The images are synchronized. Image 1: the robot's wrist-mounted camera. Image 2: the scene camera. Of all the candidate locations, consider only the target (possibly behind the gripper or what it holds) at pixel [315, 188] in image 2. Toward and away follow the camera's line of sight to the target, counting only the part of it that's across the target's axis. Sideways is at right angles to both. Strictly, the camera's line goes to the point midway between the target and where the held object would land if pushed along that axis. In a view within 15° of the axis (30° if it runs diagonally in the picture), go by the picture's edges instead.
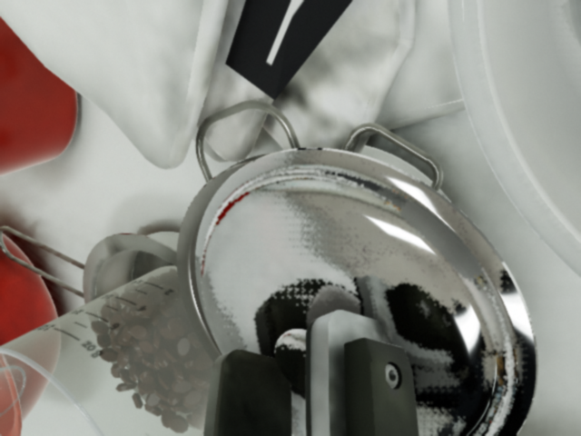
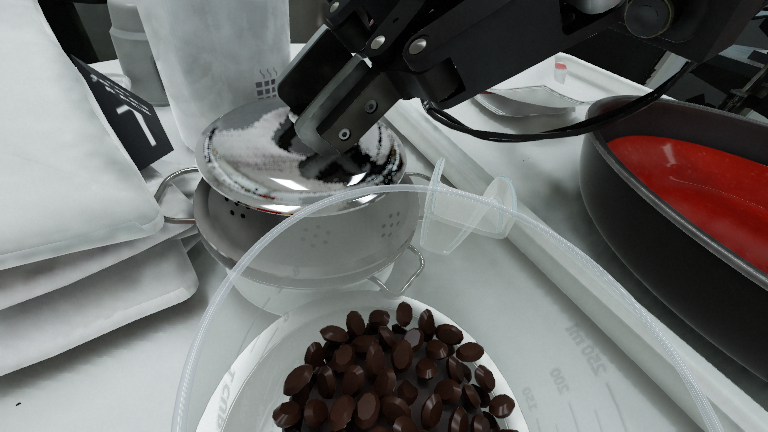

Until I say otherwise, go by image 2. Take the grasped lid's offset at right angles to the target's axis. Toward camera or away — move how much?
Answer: 20 mm toward the camera.

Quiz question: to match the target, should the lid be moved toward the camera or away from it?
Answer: Toward it

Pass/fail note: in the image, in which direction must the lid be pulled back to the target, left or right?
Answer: Right

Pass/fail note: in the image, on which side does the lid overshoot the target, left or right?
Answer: Left

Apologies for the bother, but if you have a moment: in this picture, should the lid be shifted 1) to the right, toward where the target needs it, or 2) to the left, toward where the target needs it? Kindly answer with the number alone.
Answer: 1
